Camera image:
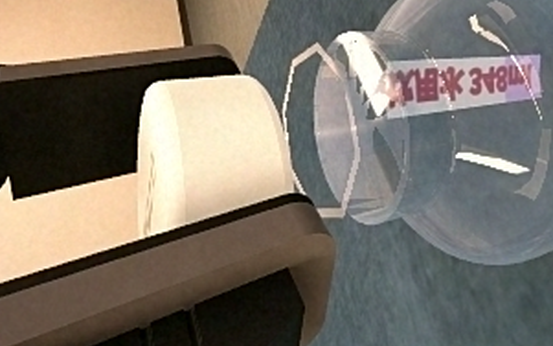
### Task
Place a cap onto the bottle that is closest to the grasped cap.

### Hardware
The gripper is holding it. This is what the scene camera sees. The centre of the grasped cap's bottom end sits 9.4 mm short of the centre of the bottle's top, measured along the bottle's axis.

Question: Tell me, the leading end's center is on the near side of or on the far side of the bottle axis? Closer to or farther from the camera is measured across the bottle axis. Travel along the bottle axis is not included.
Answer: Far side

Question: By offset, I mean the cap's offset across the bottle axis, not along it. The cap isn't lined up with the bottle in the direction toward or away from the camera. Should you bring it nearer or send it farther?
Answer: Nearer

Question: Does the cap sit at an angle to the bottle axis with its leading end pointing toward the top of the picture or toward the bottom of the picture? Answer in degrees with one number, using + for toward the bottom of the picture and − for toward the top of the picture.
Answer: -1

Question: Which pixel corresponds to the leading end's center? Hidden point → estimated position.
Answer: [255, 180]

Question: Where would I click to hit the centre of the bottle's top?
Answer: [315, 129]

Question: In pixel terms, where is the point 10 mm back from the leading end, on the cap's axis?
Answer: [194, 193]

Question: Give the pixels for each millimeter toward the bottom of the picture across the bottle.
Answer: 5.9

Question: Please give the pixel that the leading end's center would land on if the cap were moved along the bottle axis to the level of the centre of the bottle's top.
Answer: [306, 171]
